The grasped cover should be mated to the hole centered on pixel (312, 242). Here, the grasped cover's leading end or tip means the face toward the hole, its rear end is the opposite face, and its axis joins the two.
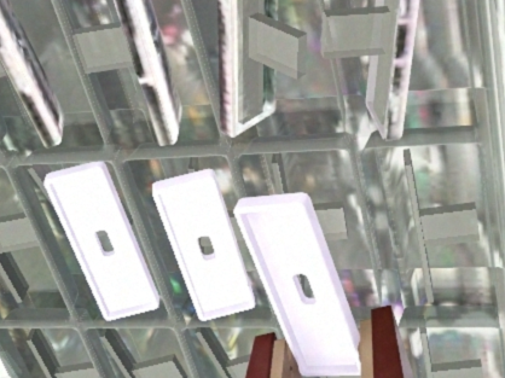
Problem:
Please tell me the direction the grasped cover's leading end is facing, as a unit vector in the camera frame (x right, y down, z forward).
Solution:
[0.25, -0.55, 0.80]
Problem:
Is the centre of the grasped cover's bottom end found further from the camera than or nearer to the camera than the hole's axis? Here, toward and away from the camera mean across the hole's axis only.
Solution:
nearer
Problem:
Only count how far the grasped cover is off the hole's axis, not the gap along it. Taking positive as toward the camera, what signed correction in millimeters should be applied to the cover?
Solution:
-12.1 mm
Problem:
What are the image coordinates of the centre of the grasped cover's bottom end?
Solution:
x=307, y=283
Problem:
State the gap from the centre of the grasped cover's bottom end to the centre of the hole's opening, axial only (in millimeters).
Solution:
23.2
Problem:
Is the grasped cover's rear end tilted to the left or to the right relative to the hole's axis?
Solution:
left
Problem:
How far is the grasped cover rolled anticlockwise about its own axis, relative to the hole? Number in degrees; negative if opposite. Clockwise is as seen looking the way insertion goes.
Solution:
6
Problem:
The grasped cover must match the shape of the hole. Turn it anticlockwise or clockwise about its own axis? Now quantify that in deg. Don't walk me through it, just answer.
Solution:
6 deg clockwise
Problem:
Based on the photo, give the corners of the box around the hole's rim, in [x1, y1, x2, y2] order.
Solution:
[234, 150, 383, 321]
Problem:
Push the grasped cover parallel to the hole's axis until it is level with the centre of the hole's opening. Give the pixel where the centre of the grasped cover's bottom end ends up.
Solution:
x=332, y=196
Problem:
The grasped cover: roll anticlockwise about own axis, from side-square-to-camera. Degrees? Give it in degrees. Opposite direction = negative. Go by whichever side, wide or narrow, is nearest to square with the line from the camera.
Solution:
34
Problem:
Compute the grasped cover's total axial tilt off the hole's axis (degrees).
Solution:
4
